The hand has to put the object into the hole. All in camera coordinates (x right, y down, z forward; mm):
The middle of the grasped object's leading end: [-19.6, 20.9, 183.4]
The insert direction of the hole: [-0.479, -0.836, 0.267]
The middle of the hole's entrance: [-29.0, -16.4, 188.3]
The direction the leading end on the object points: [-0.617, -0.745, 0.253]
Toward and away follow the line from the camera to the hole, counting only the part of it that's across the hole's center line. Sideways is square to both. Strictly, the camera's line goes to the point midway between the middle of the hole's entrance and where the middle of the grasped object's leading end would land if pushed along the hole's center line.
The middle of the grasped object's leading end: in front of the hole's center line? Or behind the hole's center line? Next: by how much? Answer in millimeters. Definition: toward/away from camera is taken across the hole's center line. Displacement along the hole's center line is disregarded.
Behind, 6.4 mm

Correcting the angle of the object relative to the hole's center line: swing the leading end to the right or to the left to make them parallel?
Right

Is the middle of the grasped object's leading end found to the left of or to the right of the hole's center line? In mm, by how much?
Left, 9.6 mm
